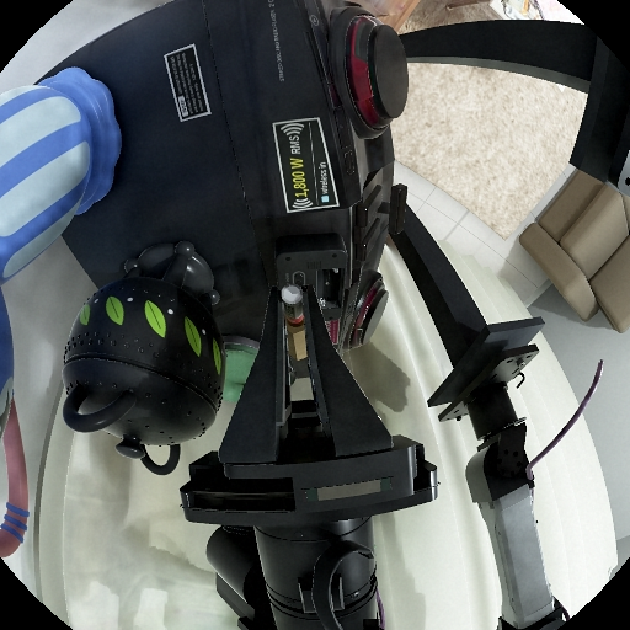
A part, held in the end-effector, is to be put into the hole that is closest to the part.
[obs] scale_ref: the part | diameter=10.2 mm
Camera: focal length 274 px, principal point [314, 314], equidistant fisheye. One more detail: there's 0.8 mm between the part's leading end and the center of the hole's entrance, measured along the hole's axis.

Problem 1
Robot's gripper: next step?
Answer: Swing the part's tail end 14° away from the camera, pivoting on its leading end. Then guide it straight in.
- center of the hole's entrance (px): [296, 317]
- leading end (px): [295, 316]
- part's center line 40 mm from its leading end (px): [292, 296]
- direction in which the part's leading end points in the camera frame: [-0.04, 0.24, 0.97]
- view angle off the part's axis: 14°
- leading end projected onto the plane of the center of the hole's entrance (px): [295, 316]
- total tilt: 14°
